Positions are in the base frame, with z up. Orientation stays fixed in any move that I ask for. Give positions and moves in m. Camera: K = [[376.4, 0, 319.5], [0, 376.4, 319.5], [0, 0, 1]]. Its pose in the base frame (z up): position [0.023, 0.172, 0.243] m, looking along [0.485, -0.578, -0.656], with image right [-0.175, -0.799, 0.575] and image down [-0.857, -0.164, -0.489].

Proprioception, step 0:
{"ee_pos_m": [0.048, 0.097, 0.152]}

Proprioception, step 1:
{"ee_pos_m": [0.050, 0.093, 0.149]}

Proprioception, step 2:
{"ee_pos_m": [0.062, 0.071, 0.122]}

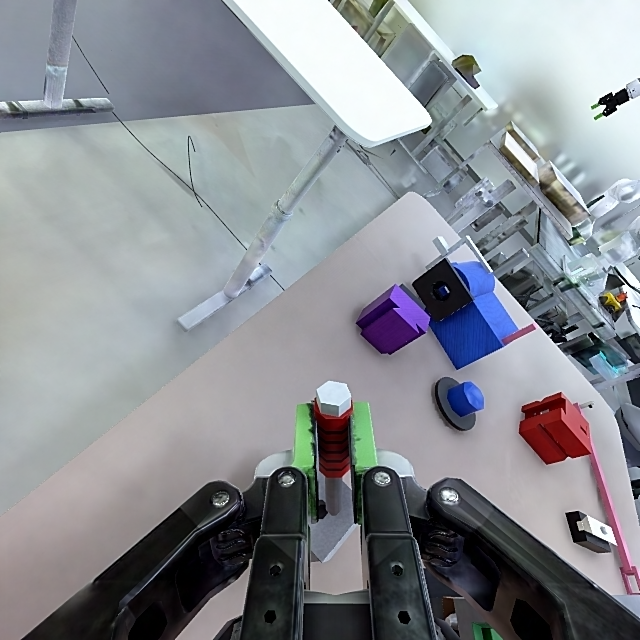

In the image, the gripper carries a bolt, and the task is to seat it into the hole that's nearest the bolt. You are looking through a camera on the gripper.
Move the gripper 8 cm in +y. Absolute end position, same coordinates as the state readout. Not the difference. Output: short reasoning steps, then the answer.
Now at [0.062, 0.071, 0.122]
Move by [0.000, 0.080, 0.000]
x: 0.062 + 0.000 = 0.062
y: 0.071 + 0.080 = 0.151
z: 0.122 + 0.000 = 0.122
Answer: [0.062, 0.151, 0.122]
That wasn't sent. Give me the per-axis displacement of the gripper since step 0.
[0.014, -0.026, -0.030]
